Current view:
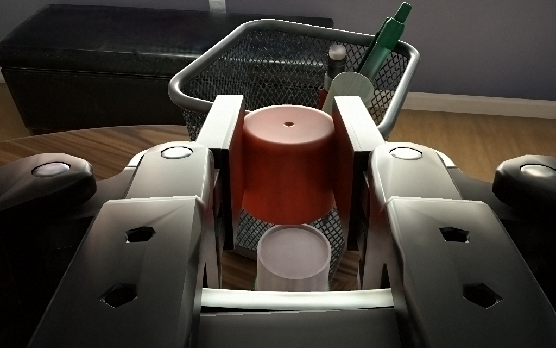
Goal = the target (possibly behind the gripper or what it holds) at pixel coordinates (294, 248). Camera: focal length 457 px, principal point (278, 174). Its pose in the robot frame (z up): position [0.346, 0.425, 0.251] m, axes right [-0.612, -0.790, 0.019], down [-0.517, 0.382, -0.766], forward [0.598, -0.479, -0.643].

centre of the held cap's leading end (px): (287, 195)
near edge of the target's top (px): (292, 279)
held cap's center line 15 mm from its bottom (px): (288, 147)
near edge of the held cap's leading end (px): (284, 226)
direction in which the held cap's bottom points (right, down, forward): [-0.01, 0.85, 0.53]
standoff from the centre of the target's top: 25.8 mm
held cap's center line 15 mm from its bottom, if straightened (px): (288, 151)
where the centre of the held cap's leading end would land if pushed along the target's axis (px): (284, 257)
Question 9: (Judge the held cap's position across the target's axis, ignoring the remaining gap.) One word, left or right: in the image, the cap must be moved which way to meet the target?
right
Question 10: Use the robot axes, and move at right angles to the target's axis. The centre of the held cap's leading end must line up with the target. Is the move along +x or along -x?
+x
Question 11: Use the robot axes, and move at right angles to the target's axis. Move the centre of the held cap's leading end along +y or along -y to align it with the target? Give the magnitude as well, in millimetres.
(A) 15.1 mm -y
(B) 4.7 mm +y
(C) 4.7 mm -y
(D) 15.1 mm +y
C
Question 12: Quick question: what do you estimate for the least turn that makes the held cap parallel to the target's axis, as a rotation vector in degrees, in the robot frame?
[-5, -7, 0]
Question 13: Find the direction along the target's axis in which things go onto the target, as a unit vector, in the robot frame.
[0.00, 0.00, -1.00]
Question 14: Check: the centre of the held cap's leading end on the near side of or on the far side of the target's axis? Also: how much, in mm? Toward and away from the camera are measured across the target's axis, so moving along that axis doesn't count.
3.8 mm to the near side
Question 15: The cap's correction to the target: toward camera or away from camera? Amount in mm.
Away from camera, 3.8 mm.
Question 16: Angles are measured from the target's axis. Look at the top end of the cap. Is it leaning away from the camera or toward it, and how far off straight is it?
Away from the camera, 8.0 degrees
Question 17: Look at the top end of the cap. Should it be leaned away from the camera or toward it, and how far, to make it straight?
Toward the camera, 8.0 degrees
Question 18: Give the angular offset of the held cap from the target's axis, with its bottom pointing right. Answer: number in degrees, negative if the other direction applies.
0.9
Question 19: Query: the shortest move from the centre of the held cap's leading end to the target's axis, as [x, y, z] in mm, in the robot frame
[0.9, -4.7, 0.0]
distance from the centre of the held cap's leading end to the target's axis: 4.8 mm
